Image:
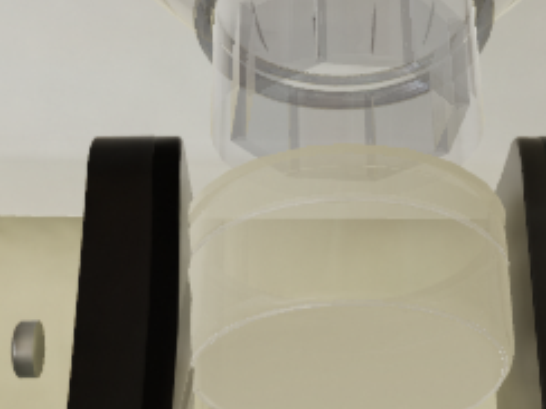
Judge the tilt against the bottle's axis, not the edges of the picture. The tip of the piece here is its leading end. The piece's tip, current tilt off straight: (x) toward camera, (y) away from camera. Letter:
y
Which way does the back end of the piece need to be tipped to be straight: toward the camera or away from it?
The back end needs to be tipped away from the camera.
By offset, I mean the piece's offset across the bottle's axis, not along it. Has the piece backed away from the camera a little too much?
No
